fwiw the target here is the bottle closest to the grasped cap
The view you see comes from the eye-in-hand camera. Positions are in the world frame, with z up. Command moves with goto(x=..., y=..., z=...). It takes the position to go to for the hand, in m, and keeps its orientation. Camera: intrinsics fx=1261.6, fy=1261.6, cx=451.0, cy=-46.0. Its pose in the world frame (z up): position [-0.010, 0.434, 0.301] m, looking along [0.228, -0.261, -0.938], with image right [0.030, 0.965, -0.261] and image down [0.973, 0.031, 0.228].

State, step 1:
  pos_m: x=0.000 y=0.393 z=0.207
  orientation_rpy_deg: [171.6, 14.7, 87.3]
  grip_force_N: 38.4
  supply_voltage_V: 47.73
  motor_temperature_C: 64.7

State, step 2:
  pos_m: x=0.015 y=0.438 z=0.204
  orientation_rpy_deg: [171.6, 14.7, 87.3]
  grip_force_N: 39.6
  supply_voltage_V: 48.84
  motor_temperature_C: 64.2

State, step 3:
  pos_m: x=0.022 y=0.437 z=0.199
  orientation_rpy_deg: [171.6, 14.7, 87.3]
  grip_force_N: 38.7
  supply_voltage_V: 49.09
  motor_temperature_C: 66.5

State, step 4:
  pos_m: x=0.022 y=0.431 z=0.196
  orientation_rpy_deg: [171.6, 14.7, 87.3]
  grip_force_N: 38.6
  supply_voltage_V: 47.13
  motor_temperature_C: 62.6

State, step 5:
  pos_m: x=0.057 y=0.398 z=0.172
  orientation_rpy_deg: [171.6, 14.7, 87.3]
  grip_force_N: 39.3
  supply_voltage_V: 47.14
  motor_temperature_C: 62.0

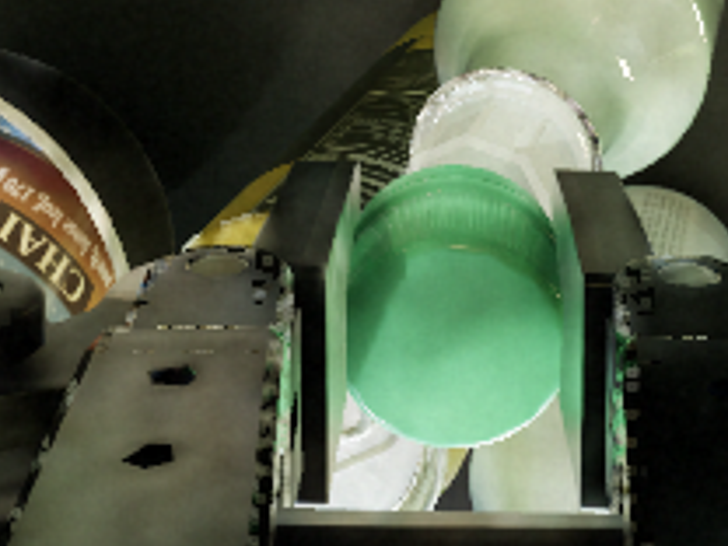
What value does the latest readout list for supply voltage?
47.14 V
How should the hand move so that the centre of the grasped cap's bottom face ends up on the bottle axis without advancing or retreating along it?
goto(x=0.055, y=0.398, z=0.172)
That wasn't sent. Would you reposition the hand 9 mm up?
goto(x=0.057, y=0.398, z=0.181)
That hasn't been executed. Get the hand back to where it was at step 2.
goto(x=0.015, y=0.438, z=0.204)
